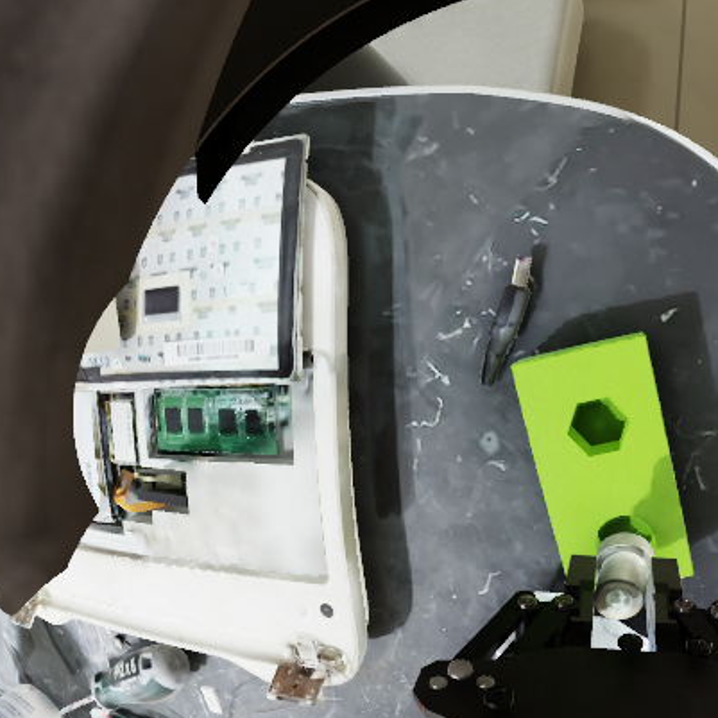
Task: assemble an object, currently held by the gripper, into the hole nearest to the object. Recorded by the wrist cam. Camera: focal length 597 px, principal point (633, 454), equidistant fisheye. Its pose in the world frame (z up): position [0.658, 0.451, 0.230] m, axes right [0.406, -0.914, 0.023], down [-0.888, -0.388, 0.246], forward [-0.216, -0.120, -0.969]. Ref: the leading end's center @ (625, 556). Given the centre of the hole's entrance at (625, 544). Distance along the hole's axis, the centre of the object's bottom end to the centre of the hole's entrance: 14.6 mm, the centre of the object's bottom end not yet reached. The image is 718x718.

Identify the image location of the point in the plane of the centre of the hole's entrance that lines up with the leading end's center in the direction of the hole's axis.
(624, 540)
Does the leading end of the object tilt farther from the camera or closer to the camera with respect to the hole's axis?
closer
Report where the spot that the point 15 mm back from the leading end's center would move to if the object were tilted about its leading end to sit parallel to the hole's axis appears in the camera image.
(625, 575)
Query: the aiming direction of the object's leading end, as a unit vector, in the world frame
[0.17, 0.06, -0.98]
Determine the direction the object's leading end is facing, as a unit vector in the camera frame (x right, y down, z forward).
[-0.01, -0.41, 0.91]
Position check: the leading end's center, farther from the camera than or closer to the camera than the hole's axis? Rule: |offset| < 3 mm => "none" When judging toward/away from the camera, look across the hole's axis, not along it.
none
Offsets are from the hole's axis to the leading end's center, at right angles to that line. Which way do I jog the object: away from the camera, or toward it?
away
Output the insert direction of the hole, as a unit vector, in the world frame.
[0.00, 0.00, -1.00]
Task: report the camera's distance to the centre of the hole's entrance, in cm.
22.0 cm
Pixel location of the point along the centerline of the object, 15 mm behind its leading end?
(625, 582)
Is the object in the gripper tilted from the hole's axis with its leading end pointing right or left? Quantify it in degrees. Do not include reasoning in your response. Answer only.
1° right
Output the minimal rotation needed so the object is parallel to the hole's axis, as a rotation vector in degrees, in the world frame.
[-4, 10, 0]
